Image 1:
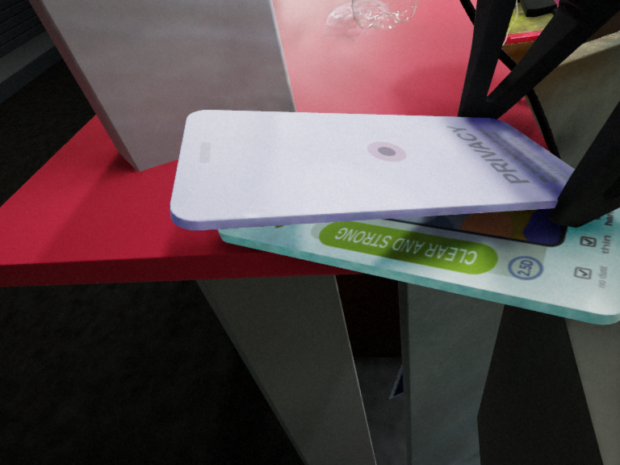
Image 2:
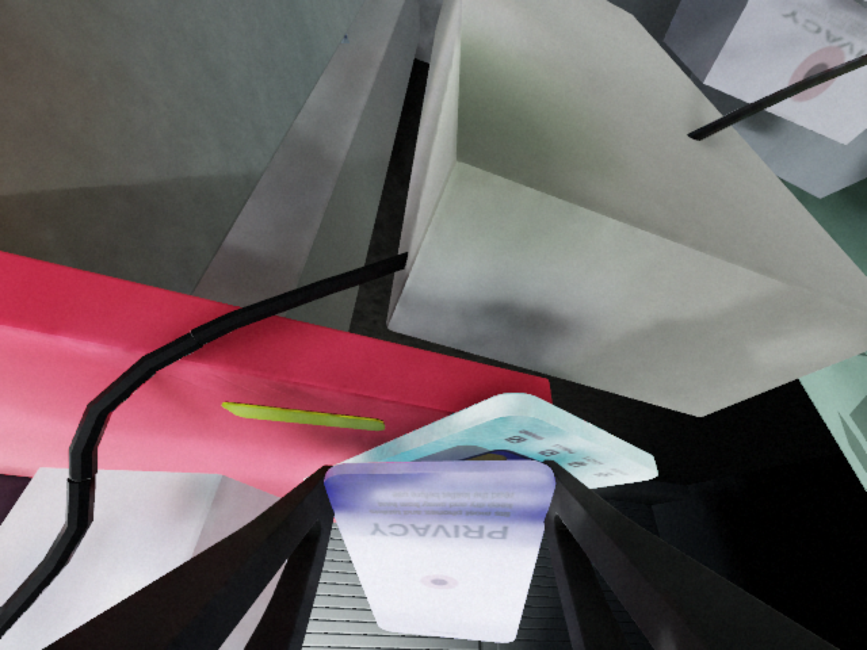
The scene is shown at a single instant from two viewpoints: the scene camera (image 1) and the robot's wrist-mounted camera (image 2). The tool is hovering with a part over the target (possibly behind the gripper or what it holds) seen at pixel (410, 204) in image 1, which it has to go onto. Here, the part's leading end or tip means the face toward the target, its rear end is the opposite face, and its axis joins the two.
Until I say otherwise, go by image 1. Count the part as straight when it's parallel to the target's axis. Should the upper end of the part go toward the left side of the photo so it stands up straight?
Yes
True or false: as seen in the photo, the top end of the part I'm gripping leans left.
False
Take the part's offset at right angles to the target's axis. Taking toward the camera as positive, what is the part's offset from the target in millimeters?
7 mm
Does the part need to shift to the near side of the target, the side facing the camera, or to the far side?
far
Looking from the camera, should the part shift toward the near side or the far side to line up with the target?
Far side
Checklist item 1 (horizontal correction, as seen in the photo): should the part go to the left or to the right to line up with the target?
Right
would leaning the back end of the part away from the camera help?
no
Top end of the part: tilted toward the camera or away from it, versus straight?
Away
